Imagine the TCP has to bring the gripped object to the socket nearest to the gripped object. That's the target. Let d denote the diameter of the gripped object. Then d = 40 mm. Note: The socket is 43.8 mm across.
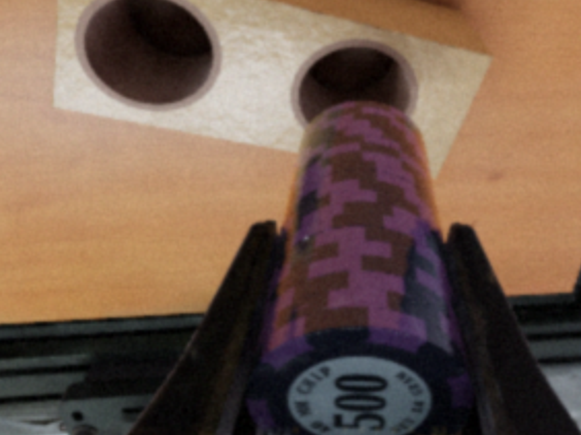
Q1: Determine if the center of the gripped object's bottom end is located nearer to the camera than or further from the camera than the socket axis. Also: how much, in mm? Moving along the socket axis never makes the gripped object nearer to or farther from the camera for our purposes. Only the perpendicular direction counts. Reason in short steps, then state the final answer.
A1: Leading end at [362, 155], socket at [355, 97]
Gap along the axis ≈ 36.9 mm
Pushed straight in, it lands at [354, 93]
Its miss has a component of 4.1 px nearer to the camera
Scale that way ≈ 2.19 px/mm
Offset = 4.1 / 2.19 = 1.9 mm
Answer: 1.9 mm nearer
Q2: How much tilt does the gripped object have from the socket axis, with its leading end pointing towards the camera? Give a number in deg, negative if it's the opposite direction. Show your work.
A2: If it were straight, the gripped object would be seen about 40° from end-on
It's seen about 38° from end-on
Its rear end leans 40 - 38 = 2° nearer to the camera, so its leading end points further from the camera
Answer: -2
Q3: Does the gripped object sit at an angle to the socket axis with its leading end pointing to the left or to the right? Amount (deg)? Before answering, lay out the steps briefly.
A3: Leading end at [362, 155]
50 mm back along its center line: [360, 303]
If it were straight, that would be at [382, 306]
The difference has a component of 21.4 px to the left
At about 4.67 px/mm, that's 21.4 / 4.67 = 4.6 mm
Its rear end leans asin(4.6 / 50) = 5° that way, so its leading end points to the right
Answer: 5° right
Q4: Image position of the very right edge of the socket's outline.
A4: [410, 89]
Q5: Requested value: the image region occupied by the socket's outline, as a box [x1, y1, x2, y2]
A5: [298, 46, 410, 142]
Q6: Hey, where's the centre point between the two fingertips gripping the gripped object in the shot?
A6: [361, 235]
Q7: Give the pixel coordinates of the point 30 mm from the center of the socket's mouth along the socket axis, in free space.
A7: [361, 145]
